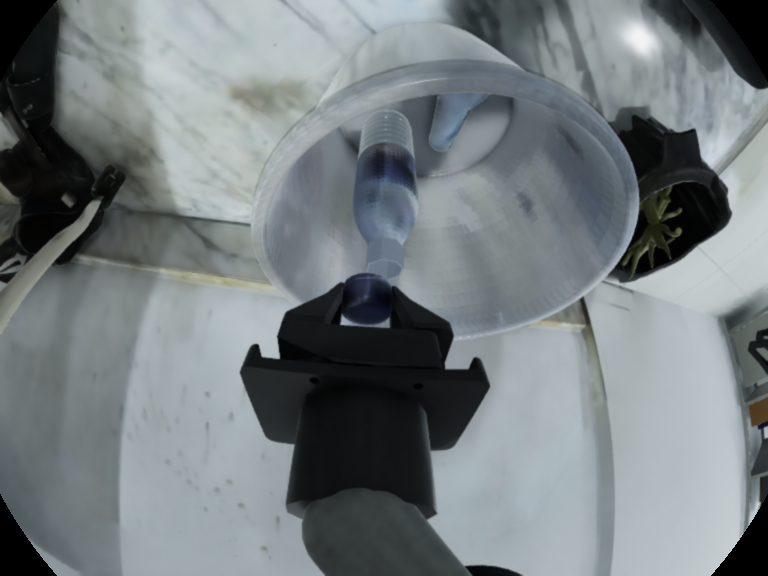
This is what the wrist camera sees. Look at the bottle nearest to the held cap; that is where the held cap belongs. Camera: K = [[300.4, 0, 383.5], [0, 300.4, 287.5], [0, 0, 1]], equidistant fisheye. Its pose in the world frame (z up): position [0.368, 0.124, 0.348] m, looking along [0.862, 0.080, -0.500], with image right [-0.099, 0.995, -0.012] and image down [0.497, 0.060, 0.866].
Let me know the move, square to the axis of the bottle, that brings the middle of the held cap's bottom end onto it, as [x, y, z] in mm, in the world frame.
[7.2, 12.7, 0.0]

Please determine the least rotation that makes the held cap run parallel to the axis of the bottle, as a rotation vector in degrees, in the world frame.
[-1, 6, 0]

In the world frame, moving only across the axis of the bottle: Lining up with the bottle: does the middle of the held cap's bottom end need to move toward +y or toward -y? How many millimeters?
+y, 12.7 mm

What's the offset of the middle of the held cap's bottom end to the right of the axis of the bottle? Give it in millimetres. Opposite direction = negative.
-12.3

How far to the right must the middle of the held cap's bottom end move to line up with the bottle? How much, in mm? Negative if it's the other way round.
12.3

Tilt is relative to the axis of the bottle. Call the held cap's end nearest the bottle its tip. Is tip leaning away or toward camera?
away

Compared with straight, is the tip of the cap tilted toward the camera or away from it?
The tip is tilted 6° away from the camera.

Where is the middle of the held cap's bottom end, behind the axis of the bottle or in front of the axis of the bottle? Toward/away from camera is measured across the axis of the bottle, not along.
in front

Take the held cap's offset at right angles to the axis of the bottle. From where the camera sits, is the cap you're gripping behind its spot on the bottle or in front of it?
In front

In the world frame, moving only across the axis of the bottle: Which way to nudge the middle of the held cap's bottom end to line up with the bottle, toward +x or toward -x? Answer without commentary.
+x

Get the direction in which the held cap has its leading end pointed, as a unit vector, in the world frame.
[0.10, 0.01, -0.99]
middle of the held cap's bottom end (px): (367, 285)
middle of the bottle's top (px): (384, 269)
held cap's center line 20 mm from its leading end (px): (366, 310)
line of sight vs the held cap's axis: 54 degrees
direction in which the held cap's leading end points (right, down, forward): [0.02, -0.81, 0.58]
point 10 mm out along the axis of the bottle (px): (384, 281)
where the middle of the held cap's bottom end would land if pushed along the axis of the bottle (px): (368, 263)
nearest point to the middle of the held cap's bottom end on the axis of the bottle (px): (384, 291)
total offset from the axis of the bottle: 14.6 mm
